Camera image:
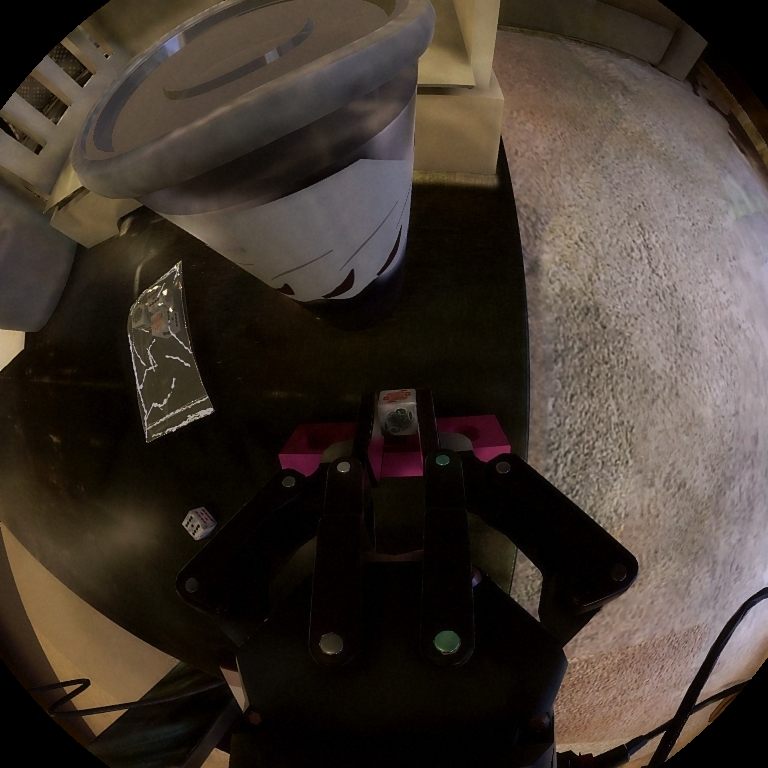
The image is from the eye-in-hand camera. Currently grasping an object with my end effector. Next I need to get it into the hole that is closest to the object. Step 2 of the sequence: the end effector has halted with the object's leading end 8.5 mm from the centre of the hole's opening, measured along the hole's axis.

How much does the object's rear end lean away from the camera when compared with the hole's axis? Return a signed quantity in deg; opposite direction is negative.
-2

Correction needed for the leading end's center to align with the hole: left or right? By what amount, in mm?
6 mm left

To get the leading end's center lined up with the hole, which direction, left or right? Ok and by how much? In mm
6 mm left

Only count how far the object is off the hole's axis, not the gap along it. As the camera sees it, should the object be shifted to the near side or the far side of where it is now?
the far side

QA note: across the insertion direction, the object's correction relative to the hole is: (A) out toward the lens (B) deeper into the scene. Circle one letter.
B

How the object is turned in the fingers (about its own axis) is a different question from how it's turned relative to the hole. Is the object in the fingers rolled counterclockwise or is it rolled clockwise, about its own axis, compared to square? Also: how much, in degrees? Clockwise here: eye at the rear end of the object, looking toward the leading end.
1° clockwise

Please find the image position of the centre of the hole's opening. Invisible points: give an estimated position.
[388, 437]

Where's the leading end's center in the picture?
[400, 427]

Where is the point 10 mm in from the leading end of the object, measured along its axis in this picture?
[398, 407]

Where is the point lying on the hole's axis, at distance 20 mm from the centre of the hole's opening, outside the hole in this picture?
[385, 398]

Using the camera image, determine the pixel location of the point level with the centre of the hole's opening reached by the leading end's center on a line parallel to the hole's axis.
[401, 443]
